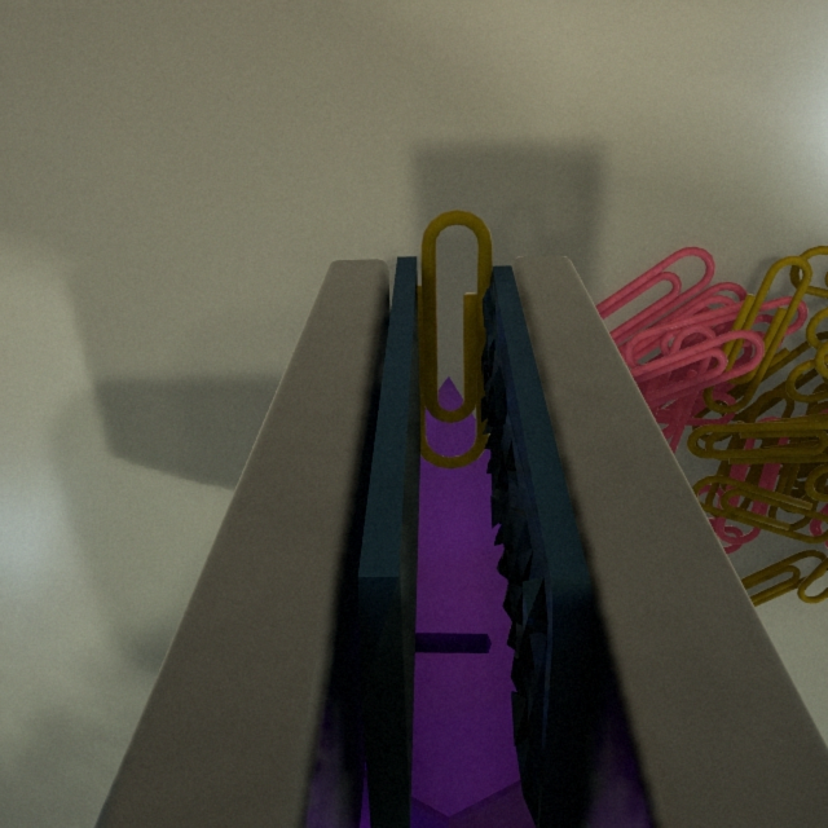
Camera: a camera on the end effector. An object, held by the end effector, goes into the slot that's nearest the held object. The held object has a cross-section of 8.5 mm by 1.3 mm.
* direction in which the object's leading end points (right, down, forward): [0.03, 0.88, 0.48]

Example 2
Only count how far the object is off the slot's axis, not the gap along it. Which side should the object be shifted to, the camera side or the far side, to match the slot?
The camera side, 6.9 mm.

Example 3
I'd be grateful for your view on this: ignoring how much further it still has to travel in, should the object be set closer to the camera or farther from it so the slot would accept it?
closer
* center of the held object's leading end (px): (451, 468)

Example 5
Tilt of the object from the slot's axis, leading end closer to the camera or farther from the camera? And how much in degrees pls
closer, 5.8°
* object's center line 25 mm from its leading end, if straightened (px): (451, 264)
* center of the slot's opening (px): (448, 642)
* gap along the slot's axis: 2.10 cm

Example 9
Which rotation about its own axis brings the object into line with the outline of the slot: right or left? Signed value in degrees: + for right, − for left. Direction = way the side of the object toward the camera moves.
-1.1
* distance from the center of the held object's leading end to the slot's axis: 0.69 cm
